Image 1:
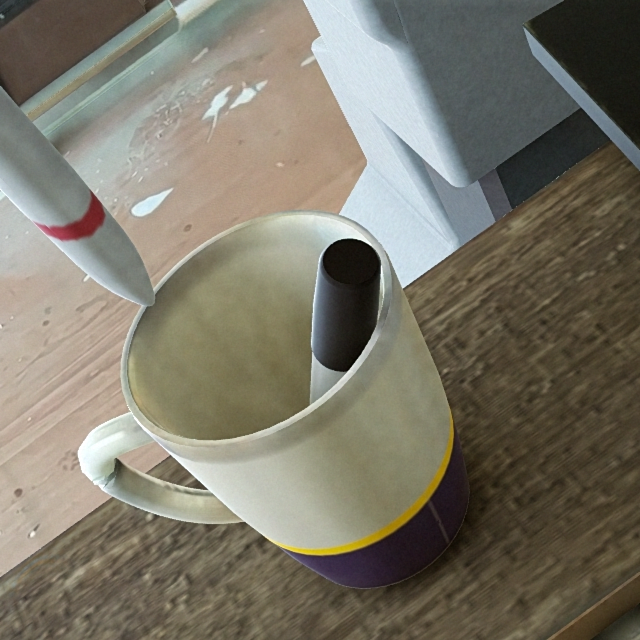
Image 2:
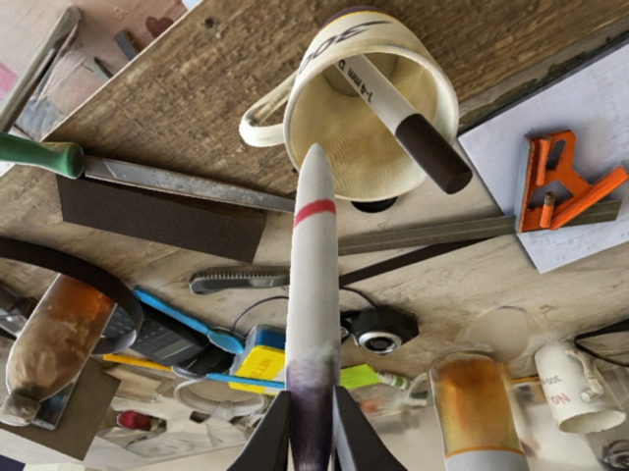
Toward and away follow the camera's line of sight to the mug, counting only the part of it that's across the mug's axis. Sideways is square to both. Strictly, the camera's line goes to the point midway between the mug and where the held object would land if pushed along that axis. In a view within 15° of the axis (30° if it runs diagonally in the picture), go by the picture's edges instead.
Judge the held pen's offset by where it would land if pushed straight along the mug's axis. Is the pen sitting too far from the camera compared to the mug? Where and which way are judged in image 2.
No
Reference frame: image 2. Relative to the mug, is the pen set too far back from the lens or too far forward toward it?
Too far forward toward the lens, 5.8 mm.
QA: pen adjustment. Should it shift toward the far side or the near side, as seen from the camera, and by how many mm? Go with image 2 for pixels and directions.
Far side, 5.8 mm
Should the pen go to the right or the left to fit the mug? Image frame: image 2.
It should go to the right.
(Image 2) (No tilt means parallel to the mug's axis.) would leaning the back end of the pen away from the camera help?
no
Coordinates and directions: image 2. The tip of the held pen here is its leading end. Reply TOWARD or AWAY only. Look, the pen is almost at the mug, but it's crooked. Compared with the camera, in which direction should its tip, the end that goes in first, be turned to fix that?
AWAY
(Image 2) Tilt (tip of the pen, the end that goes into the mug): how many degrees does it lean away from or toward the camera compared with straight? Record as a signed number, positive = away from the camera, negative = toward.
-6°
